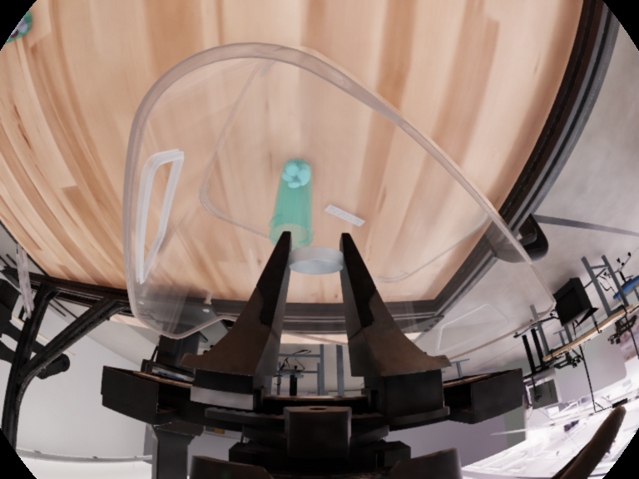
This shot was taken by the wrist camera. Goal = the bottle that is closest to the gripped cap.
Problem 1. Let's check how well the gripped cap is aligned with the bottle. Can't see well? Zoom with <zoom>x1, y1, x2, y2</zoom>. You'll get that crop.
<zoom>250, 170, 390, 310</zoom>
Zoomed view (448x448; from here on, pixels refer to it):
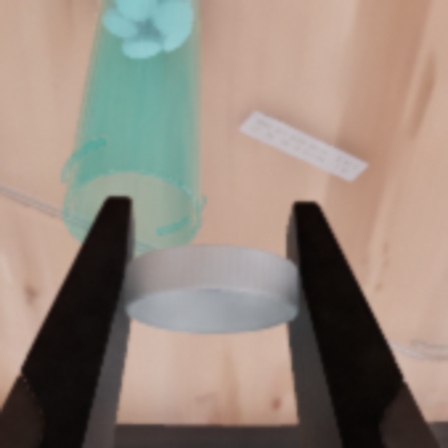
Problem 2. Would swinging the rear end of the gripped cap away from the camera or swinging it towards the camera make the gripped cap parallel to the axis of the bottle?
Towards
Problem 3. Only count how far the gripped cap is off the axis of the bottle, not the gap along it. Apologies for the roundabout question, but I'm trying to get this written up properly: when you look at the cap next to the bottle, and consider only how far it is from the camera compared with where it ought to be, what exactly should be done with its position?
Move it farther from the camera
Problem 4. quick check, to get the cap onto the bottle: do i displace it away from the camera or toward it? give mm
away from the camera, 1.0 mm
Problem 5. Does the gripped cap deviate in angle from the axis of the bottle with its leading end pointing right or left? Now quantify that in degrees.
0.3° left
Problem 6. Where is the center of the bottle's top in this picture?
(131, 218)
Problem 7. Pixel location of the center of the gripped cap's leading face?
(211, 272)
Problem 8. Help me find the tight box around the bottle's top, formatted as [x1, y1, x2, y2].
[62, 168, 202, 261]
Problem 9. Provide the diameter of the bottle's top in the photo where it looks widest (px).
140
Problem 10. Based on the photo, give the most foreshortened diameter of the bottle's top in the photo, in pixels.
91
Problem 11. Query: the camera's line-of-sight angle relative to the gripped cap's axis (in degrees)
72.0
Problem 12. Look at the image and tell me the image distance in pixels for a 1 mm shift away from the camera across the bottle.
4.0
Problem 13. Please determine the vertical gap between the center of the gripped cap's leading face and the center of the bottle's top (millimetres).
11.1
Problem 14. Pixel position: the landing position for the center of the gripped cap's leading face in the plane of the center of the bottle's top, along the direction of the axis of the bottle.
(211, 217)
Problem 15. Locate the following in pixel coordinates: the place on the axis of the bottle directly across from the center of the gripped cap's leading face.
(127, 273)
